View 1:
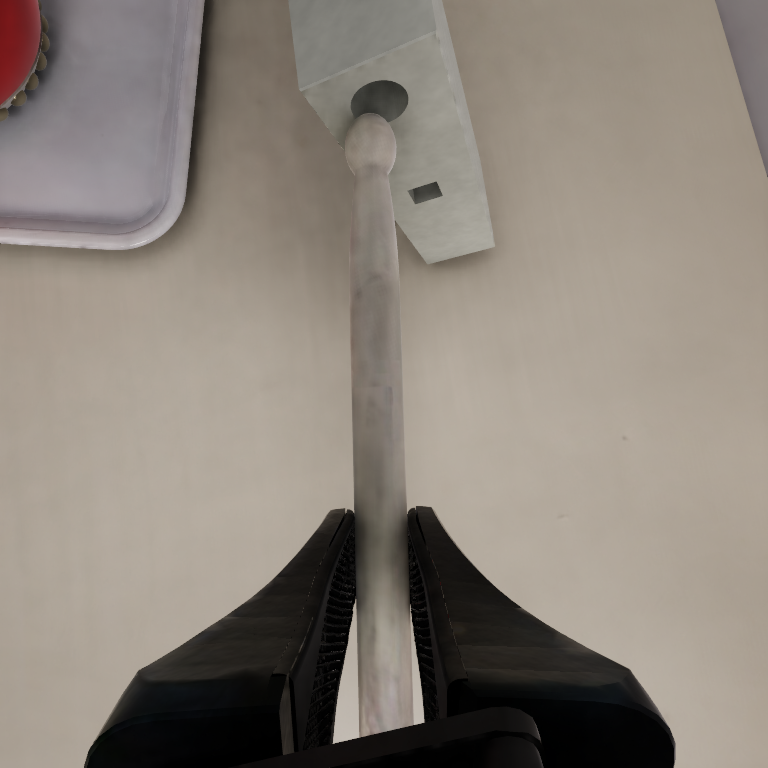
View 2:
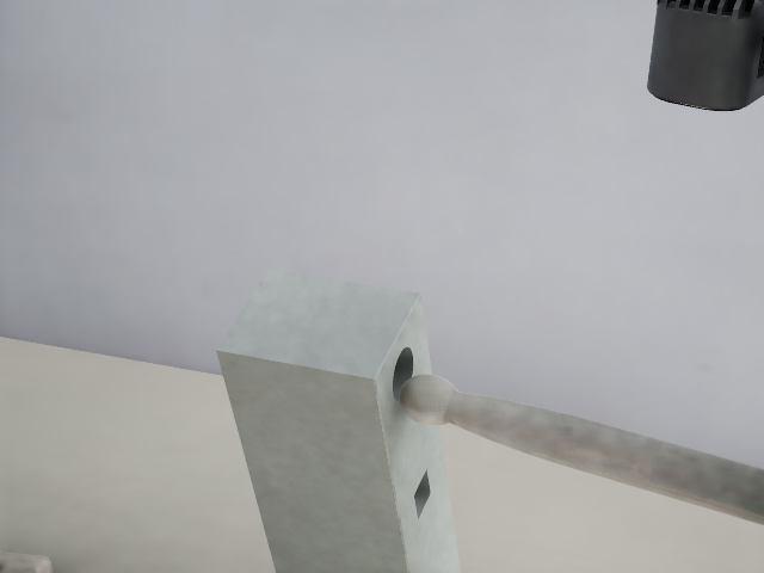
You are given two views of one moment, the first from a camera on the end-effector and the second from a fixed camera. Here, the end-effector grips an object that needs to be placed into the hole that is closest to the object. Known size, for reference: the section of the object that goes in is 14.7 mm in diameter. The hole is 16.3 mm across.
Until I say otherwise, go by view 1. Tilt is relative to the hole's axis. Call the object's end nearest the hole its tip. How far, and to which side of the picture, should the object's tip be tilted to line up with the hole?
6° to the left
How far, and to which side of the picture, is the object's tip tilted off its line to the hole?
6° to the right
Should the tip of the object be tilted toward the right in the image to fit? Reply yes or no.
no
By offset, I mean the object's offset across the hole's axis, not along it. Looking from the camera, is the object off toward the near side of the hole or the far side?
Far side
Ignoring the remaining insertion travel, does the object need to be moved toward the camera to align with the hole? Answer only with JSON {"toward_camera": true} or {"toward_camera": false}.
{"toward_camera": true}
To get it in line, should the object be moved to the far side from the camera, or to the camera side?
To the camera side, 3.9 mm.
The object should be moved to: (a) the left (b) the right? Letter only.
b
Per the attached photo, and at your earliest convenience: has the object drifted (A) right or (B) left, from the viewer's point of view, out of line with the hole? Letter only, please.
B
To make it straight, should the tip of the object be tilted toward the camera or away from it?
The tip should be tilted 2° away from the camera.
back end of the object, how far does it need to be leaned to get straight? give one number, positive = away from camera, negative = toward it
-2°
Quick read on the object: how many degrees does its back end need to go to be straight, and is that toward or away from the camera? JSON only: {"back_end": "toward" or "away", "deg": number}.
{"back_end": "toward", "deg": 2}
